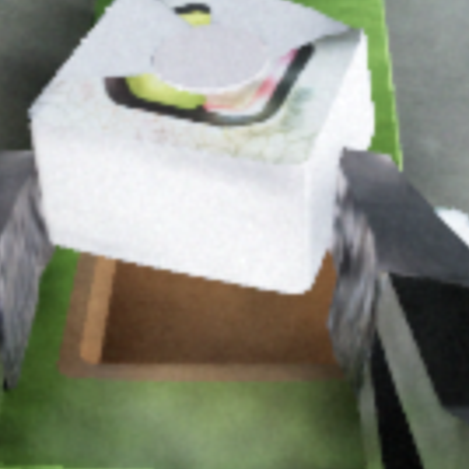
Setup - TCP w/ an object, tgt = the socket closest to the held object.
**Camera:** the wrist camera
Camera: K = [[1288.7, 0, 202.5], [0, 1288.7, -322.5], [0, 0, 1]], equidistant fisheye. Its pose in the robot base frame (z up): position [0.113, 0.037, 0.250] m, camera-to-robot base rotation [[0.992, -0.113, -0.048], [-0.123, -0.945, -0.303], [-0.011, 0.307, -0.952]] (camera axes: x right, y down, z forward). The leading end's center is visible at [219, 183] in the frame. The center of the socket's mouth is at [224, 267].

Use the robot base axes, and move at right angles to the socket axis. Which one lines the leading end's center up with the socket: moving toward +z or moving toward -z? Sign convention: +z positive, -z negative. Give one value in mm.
0

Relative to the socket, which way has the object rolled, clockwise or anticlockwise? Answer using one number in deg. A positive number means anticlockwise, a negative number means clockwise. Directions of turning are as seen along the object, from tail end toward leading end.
-16.3

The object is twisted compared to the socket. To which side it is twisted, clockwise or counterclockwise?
Clockwise

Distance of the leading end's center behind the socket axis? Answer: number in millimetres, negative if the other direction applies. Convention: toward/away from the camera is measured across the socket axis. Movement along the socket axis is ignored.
0

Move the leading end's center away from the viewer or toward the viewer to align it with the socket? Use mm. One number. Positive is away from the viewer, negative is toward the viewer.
0

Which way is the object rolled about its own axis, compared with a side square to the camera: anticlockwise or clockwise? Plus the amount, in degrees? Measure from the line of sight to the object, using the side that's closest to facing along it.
Clockwise, 21.6°

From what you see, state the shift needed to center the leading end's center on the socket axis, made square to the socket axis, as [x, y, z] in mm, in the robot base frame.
[-0.2, 0.0, 0.2]

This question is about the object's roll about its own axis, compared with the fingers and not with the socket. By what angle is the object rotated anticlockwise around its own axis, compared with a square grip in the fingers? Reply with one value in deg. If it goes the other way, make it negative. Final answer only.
-19.4

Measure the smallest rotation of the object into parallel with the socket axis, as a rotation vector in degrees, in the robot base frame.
[0, 0, 0]

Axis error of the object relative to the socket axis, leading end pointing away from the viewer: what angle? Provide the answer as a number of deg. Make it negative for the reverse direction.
-0.3

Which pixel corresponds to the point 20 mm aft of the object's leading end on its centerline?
[211, 71]

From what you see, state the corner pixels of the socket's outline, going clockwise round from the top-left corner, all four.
[111, 182], [349, 179], [358, 362], [78, 362]

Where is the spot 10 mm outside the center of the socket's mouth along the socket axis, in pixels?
[220, 218]

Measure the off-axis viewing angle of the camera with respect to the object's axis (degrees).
50.0°

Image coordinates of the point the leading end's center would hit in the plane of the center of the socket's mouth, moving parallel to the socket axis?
[225, 266]

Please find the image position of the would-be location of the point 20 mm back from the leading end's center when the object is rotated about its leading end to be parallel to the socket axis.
[211, 71]

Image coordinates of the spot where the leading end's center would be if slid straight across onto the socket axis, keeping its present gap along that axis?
[218, 184]
